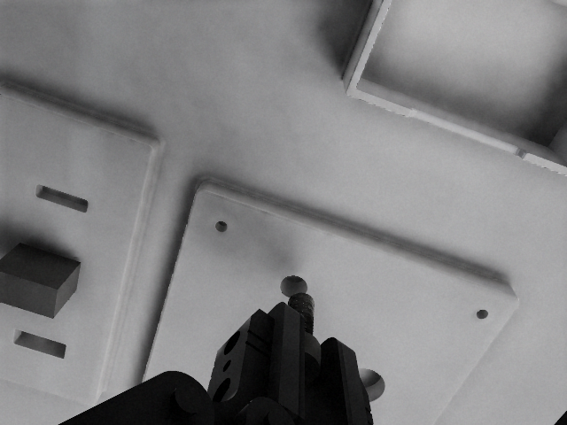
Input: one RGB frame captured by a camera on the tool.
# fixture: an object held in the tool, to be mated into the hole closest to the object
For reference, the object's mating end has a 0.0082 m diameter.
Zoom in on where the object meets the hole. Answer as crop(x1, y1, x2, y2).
crop(250, 240, 350, 340)
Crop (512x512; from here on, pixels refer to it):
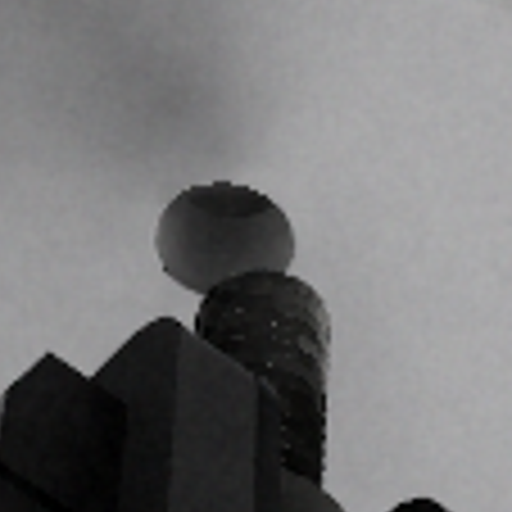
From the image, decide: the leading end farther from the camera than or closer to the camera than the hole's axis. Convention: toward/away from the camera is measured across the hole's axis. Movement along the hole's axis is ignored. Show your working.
Leading end at (262, 322), hole at (224, 242)
Gap along the axis ≈ 10.2 mm
Pushed straight in, it lands at (269, 226)
Its miss has a component of 20.2 px closer to the camera
Scale that way ≈ 12.78 px/mm
Offset = 20.2 / 12.78 = 1.6 mm
Final answer: closer
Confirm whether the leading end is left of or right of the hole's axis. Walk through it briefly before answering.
Leading end at (262, 322), hole at (224, 242)
Gap along the axis ≈ 10.2 mm
Pushed straight in, it lands at (269, 226)
Its miss has a component of 43.8 px right
Scale that way ≈ 15.42 px/mm
Offset = 43.8 / 15.42 = 2.8 mm
Final answer: right
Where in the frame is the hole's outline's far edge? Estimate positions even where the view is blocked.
(219, 298)
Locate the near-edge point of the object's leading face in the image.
(267, 266)
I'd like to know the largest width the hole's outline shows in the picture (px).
137 px
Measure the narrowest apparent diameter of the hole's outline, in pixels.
113 px
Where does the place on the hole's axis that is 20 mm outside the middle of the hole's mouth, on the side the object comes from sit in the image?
(203, 443)
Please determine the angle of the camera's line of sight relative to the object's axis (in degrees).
37°
